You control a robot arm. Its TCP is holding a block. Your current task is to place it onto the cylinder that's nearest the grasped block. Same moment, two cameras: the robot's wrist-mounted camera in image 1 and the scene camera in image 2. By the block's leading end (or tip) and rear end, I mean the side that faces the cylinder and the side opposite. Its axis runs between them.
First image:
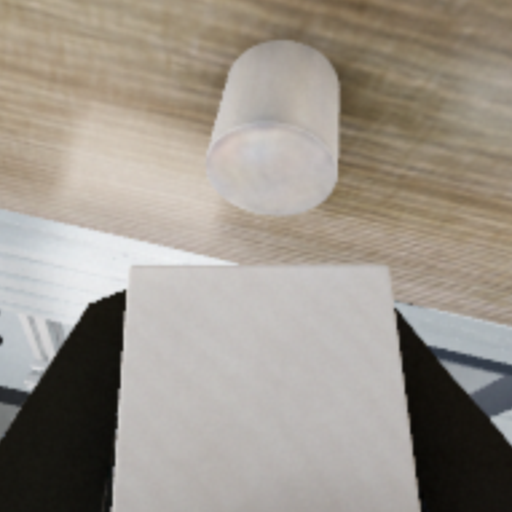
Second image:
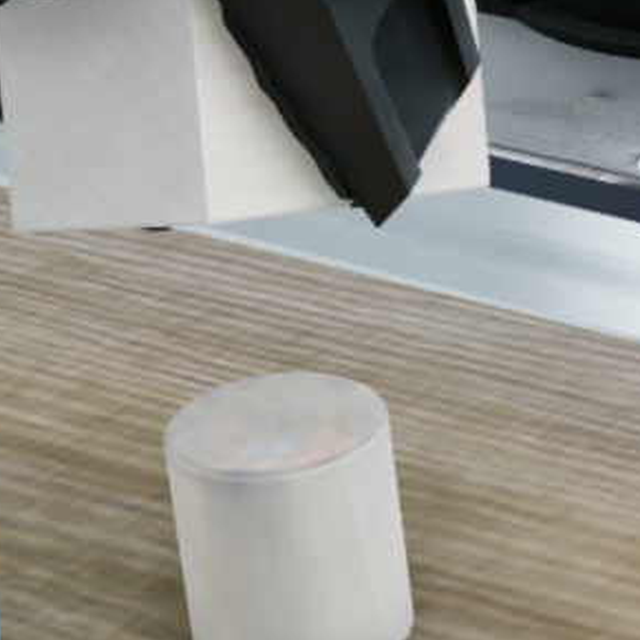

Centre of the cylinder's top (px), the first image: x=270, y=175
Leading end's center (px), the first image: x=241, y=299
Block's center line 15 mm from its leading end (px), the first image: x=242, y=391
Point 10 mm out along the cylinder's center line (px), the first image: x=265, y=210
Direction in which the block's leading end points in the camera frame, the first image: [-0.01, -0.95, 0.33]
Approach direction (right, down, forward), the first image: [0.15, -0.76, 0.63]
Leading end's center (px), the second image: x=257, y=209
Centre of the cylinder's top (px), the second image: x=275, y=422
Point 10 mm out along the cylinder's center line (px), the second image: x=265, y=353
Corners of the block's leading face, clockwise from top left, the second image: x=11, y=233, x=303, y=194, x=492, y=186, x=206, y=225
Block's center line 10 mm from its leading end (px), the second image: x=251, y=129
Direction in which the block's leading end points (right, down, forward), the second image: [0.07, 1.00, 0.05]
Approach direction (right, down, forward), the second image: [0.13, 0.90, 0.42]
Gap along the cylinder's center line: 30.8 mm
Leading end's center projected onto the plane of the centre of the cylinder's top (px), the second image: x=286, y=426
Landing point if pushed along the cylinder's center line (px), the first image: x=261, y=172
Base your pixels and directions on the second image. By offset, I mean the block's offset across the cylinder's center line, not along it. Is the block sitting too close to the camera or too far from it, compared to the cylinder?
Too close
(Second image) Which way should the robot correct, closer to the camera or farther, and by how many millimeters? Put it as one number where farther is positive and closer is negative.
+1.4 mm
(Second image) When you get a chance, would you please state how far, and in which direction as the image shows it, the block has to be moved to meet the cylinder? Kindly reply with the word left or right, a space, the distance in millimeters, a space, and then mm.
left 1.4 mm
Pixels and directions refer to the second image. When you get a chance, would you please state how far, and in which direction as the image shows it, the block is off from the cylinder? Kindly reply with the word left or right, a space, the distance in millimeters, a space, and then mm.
right 1.4 mm
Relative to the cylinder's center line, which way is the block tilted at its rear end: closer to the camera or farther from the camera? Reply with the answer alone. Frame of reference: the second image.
Farther
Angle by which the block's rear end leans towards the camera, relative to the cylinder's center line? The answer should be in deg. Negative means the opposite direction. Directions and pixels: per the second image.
-22.5
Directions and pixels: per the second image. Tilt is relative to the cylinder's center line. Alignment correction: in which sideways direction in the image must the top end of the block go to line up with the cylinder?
Left
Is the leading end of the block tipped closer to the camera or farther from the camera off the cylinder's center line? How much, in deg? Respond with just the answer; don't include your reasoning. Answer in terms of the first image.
20.7° closer
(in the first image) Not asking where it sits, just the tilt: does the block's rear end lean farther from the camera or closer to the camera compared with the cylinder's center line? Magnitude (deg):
20.7° farther
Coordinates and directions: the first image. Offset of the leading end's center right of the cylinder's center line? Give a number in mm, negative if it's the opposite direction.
-2.0
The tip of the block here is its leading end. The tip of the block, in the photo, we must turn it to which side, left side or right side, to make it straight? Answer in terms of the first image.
right
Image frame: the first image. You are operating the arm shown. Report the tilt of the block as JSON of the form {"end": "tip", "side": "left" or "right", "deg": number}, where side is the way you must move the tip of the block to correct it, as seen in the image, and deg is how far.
{"end": "tip", "side": "right", "deg": 9.7}
